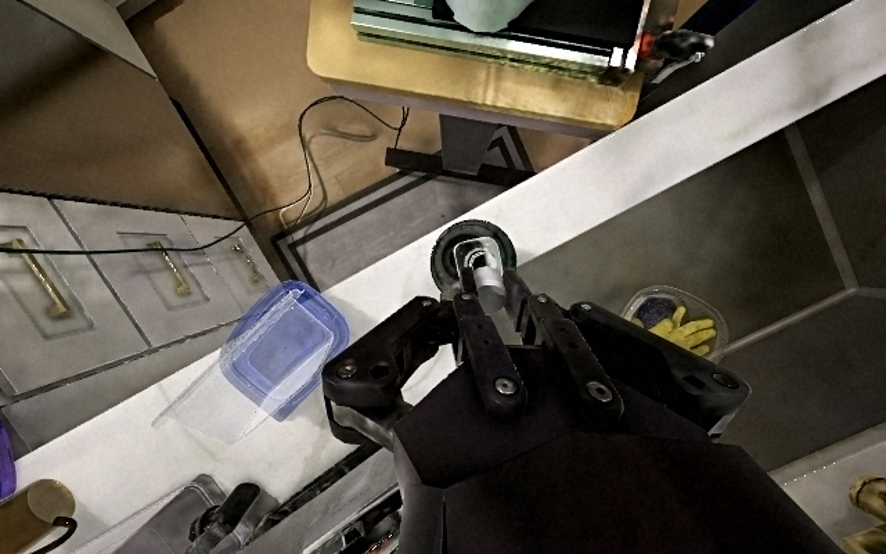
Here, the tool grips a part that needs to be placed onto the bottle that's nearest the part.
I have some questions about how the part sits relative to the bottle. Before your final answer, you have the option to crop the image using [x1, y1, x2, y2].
[400, 200, 540, 340]
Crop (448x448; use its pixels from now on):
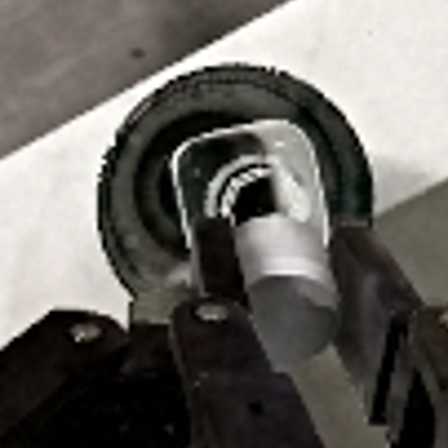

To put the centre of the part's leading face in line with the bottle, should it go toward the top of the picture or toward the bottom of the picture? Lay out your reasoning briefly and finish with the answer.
Leading end at (269, 260), bottle at (265, 210)
Gap along the axis ≈ 15.8 mm
Pushed straight on, it lands at (259, 251)
Its miss has a component of 41.7 px toward the bottom of the picture
Scale that way ≈ 4.51 px/mm
Offset = 41.7 / 4.51 = 9.2 mm
=> Up

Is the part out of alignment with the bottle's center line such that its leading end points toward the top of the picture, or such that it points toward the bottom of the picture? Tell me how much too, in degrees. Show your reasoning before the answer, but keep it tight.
Leading end at (269, 260)
10 mm back along its center line: (276, 292)
If it were straight, that would be at (276, 267)
The difference has a component of 26.0 px toward the bottom of the picture
At about 5.13 px/mm, that's 26.0 / 5.13 = 5.1 mm
Its tail end leans asin(5.1 / 10) = 31° that way, so its leading end points toward the top of the picture
=> 31° up

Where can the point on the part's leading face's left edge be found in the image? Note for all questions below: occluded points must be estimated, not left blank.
(212, 261)

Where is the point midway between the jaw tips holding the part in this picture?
(273, 263)

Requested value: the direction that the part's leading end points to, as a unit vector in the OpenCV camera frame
[0.00, -0.60, 0.80]
